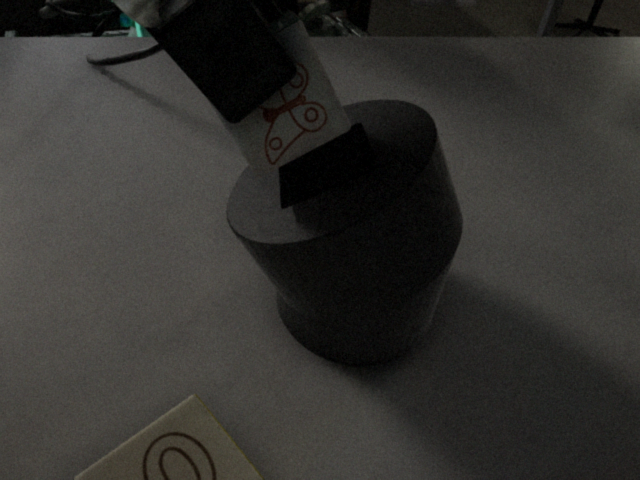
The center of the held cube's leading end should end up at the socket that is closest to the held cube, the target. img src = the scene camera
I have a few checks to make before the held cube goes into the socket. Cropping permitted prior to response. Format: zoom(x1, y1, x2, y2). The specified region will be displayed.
zoom(200, 60, 420, 280)
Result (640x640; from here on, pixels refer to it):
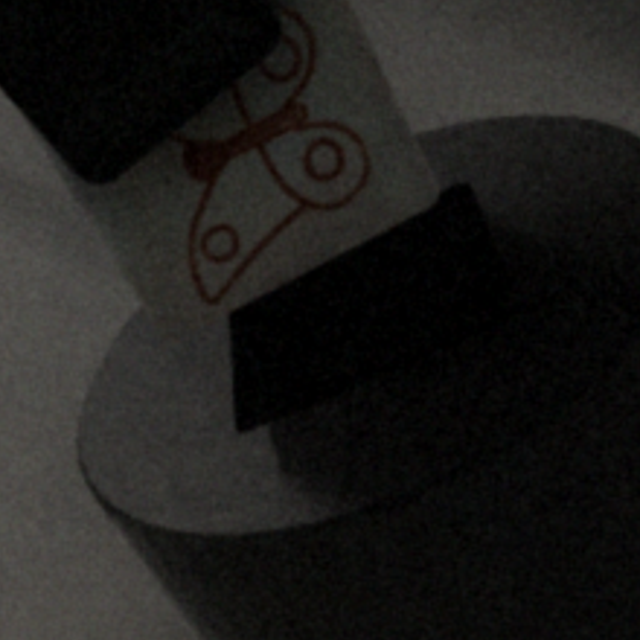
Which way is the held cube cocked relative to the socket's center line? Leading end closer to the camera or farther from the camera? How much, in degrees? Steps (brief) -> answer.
Leading end at x=288, y=225
10 mm back along its center line: x=242, y=141
If it were straight, that would be at x=245, y=143
The difference has a component of 3.7 px farther from the camera
At about 3.7 px/mm, that's 3.7 / 3.7 = 1.0 mm
Its back end leans asin(1.0 / 10) = 6° that way, so its leading end points closer to the camera
Answer: closer, 6 degrees
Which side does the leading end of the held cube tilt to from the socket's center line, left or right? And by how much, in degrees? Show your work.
Leading end at x=288, y=225
10 mm back along its center line: x=242, y=141
If it were straight, that would be at x=245, y=143
The difference has a component of 1.9 px left
At about 9.98 px/mm, that's 1.9 / 9.98 = 0.2 mm
Its back end leans asin(0.2 / 10) = 1° that way, so its leading end points right
Answer: right, 1 degree
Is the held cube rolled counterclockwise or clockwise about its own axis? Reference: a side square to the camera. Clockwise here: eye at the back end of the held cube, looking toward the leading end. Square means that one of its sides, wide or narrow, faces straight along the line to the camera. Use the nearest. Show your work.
Across its leading end, its midline runs from x=164, y=293 to x=416, y=156
Square to the camera, that would run from x=164, y=296 to x=414, y=154
So it's rolled about 4° clockwise
Answer: clockwise
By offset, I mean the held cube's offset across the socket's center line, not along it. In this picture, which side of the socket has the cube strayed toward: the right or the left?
It has strayed toward the left.
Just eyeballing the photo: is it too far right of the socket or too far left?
It's too far left.
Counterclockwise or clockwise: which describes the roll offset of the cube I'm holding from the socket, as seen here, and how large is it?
Counterclockwise, 5°.
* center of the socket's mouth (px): x=359, y=299
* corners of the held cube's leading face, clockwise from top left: x=161, y=244, x=392, y=119, x=446, y=202, x=167, y=350
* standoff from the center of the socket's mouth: 11.4 mm
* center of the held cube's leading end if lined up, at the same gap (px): x=315, y=213
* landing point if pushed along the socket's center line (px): x=333, y=311
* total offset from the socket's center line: 3.2 mm
